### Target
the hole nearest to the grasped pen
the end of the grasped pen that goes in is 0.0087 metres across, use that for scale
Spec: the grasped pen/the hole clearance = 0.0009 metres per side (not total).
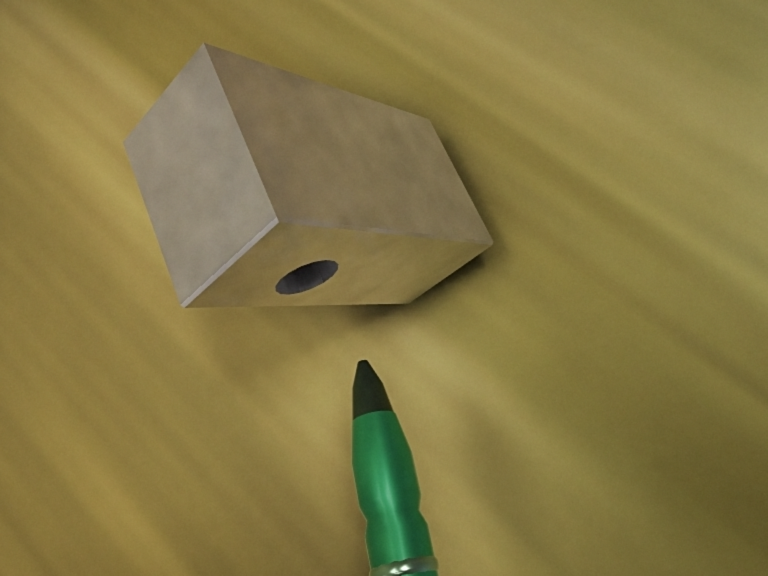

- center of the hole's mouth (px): (307, 277)
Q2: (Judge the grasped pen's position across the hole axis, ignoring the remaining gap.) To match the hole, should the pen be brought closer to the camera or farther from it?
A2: Closer
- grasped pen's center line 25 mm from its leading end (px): (396, 531)
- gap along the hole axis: 15.3 mm
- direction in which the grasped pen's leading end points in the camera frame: [-0.20, -0.87, 0.45]
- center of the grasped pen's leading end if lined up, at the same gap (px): (344, 366)
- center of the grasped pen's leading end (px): (362, 361)
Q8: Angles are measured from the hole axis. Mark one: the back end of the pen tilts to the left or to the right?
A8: left
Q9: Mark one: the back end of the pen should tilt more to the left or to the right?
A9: right
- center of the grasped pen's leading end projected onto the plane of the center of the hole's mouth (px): (325, 274)
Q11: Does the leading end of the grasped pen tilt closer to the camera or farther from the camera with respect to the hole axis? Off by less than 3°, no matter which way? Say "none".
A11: farther
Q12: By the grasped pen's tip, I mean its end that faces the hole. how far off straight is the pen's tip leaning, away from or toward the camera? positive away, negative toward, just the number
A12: +8.0°
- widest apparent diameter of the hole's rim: 68 px
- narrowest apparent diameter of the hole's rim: 25 px
